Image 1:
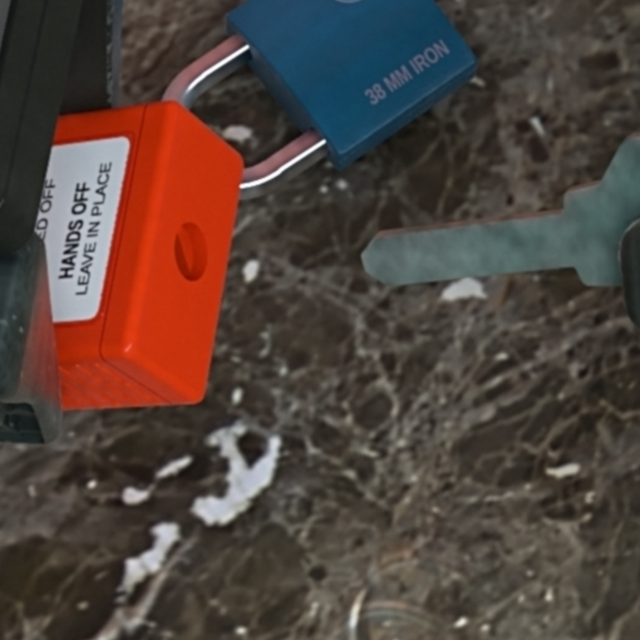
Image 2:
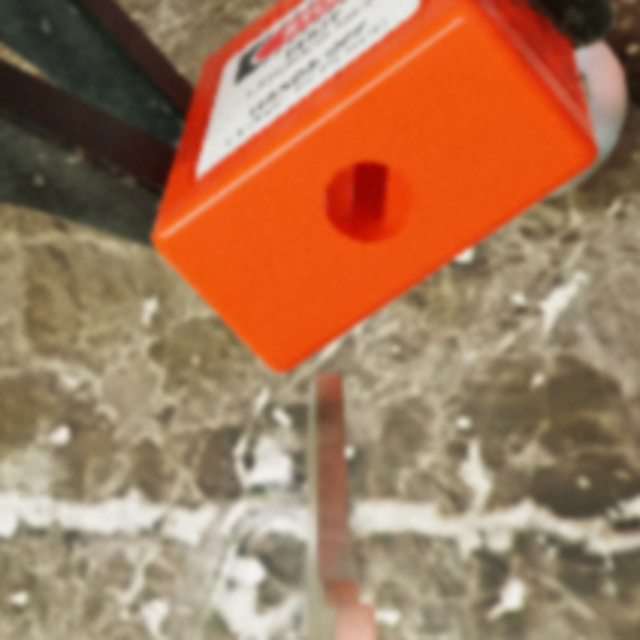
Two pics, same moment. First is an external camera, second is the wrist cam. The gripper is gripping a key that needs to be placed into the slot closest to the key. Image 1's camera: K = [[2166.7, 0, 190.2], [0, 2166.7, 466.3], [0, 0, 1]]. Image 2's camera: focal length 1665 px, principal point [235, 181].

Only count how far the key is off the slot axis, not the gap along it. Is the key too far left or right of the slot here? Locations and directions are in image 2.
left
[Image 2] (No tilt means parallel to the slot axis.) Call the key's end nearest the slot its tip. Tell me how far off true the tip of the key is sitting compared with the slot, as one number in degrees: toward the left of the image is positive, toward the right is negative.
3°
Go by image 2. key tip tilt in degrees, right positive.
-3
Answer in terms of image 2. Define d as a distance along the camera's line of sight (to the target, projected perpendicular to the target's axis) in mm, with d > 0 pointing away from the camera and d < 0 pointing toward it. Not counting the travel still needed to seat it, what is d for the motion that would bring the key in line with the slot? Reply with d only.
-2.6
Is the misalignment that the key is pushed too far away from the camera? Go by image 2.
Yes
